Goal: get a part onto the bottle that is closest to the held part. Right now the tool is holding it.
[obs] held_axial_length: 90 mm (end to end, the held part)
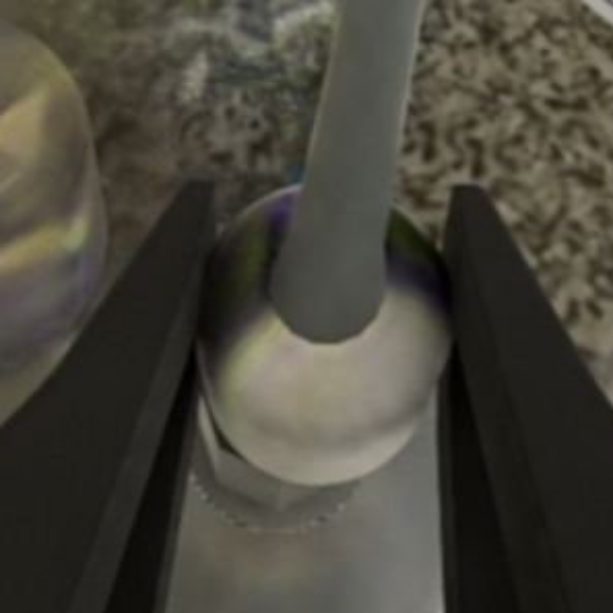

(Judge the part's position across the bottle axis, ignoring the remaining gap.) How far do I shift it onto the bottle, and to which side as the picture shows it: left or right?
3 mm to the left
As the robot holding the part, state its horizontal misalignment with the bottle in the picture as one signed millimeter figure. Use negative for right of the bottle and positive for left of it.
-3 mm
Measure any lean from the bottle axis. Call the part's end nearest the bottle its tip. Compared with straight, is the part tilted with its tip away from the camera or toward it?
It's tilted with its tip away from the camera.
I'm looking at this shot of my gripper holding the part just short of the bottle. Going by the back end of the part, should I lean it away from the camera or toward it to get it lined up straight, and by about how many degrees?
Away from the camera, 4°
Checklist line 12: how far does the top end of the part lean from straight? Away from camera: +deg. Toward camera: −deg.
-4°
